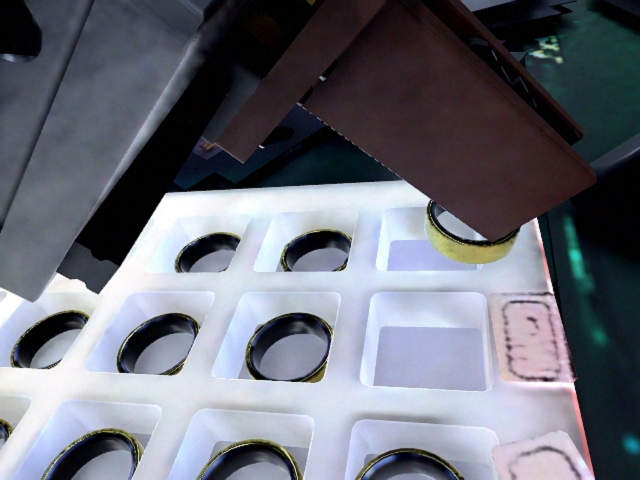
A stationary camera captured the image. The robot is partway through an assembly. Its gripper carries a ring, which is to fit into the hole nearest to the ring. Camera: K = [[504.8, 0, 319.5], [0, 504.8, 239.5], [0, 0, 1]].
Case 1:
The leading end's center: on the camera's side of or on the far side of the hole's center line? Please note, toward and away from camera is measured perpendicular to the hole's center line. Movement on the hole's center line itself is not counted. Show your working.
Leading end at [469, 232], hole at [429, 236]
Gap along the axis ≈ 4.8 mm
Pushed straight in, it lands at [469, 246]
Its miss has a component of 11.0 px towards the camera
Scale that way ≈ 2.37 px/mm
Offset = 11.0 / 2.37 = 4.6 mm
Answer: Camera's side

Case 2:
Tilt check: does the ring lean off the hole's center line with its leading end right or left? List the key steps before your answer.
Leading end at [469, 232]
10 mm back along its center line: [475, 204]
If it were straight, that would be at [469, 201]
The difference has a component of 6.4 px right
At about 4.18 px/mm, that's 6.4 / 4.18 = 1.5 mm
Its top leans asin(1.5 / 10) = 9° that way, so its leading end points left
Answer: Left

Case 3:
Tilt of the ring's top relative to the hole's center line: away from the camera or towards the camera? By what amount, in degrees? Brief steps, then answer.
Leading end at [469, 232]
10 mm back along its center line: [475, 204]
If it were straight, that would be at [469, 201]
The difference has a component of 1.9 px towards the camera
At about 2.39 px/mm, that's 1.9 / 2.39 = 0.8 mm
Its top leans asin(0.8 / 10) = 5° that way, so its leading end points away from the camera
Answer: 5 degrees towards

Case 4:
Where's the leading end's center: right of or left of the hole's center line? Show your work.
Leading end at [469, 232], hole at [429, 236]
Gap along the axis ≈ 4.8 mm
Pushed straight in, it lands at [469, 246]
Its miss has a component of 39.6 px right
Scale that way ≈ 3.75 px/mm
Offset = 39.6 / 3.75 = 10.6 mm
Answer: Right
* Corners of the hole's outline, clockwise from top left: [384, 209], [477, 205], [482, 269], [376, 270]
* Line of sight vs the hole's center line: 50 degrees
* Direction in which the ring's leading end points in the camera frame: [0.05, 0.70, 0.71]
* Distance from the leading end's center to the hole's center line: 11.5 mm
